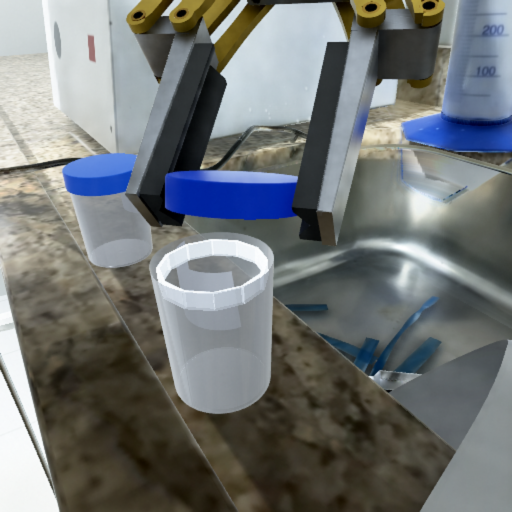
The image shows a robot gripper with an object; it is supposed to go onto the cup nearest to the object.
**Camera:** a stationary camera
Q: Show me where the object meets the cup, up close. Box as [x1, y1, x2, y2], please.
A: [150, 80, 450, 380]
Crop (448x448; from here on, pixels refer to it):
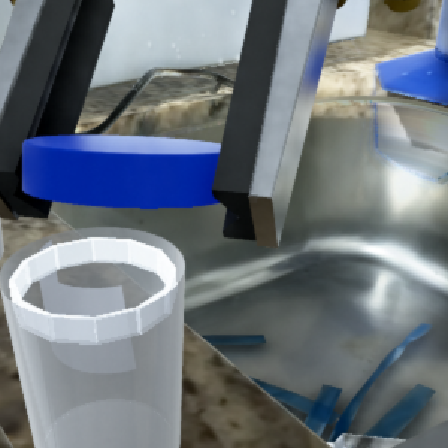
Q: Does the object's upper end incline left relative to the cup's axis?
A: no
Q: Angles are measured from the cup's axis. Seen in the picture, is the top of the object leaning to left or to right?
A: right
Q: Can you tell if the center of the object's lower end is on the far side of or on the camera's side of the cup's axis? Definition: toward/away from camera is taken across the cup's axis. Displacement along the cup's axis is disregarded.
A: camera's side
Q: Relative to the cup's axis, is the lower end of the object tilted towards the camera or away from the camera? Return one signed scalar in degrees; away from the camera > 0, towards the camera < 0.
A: -14
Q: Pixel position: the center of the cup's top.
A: (93, 274)
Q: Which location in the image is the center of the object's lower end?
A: (127, 190)
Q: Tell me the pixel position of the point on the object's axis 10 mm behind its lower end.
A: (129, 144)
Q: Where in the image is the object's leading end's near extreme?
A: (135, 208)
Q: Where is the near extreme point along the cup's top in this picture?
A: (94, 319)
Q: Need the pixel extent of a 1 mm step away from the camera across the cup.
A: 2.0
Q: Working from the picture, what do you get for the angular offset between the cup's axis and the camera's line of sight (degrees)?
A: 61°
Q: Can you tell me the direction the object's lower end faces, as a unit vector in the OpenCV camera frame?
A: [-0.04, 0.97, 0.24]
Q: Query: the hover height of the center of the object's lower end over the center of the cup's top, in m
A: 0.022 m
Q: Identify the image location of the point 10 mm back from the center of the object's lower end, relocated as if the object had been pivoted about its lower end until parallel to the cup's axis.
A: (125, 146)
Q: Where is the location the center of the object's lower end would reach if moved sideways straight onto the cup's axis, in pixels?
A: (85, 188)
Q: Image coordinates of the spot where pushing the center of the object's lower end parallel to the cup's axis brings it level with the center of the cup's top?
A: (133, 277)
